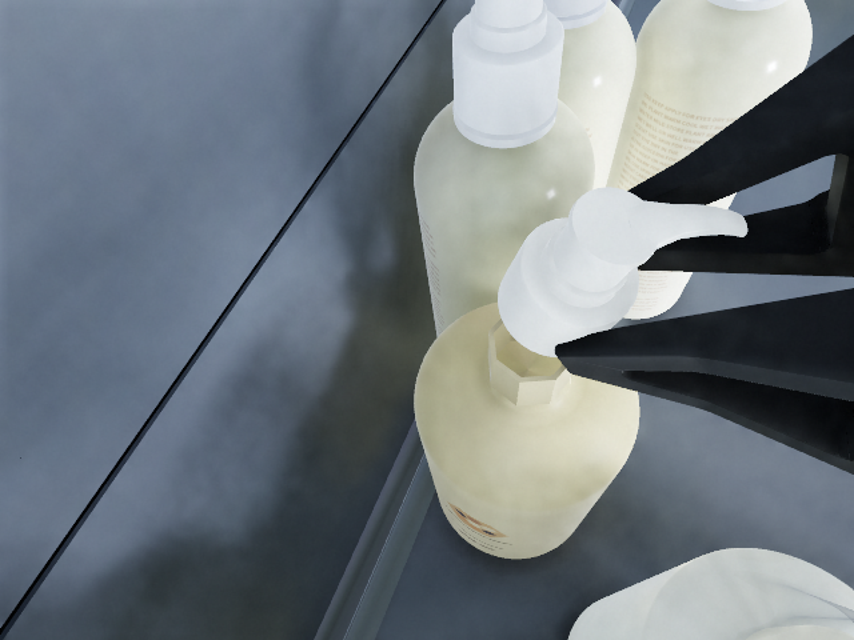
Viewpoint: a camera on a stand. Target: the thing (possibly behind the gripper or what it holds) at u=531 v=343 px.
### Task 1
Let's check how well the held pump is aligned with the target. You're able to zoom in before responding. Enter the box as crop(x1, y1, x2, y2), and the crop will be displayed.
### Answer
crop(410, 80, 780, 450)
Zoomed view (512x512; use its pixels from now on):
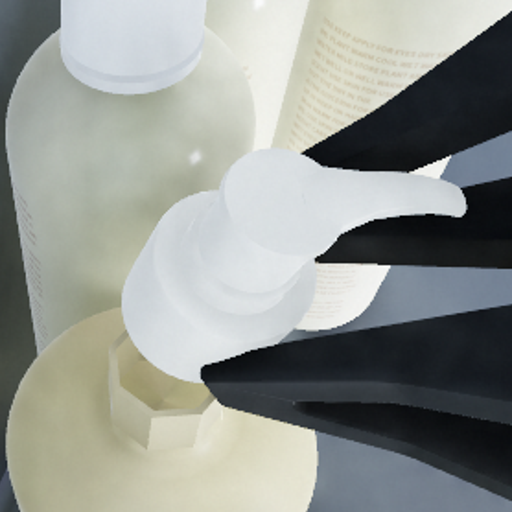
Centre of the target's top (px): (168, 363)
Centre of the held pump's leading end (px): (197, 309)
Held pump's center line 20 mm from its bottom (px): (234, 262)
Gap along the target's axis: 6.6 mm
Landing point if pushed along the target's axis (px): (193, 327)
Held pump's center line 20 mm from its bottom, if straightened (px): (209, 245)
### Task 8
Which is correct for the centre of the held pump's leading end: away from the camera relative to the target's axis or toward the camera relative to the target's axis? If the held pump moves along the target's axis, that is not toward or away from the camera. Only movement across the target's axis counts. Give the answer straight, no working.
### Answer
Away
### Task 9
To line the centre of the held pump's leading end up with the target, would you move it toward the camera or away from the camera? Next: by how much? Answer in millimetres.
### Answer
9.0 mm toward
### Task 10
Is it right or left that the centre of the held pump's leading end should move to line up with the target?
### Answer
Left
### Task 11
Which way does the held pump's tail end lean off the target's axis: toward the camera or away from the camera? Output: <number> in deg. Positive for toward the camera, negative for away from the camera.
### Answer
7
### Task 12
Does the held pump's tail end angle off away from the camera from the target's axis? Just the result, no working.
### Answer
No
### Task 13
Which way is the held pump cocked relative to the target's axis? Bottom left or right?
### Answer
Left
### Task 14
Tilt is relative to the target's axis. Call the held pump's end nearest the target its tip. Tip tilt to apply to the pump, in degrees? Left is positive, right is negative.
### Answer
-13°
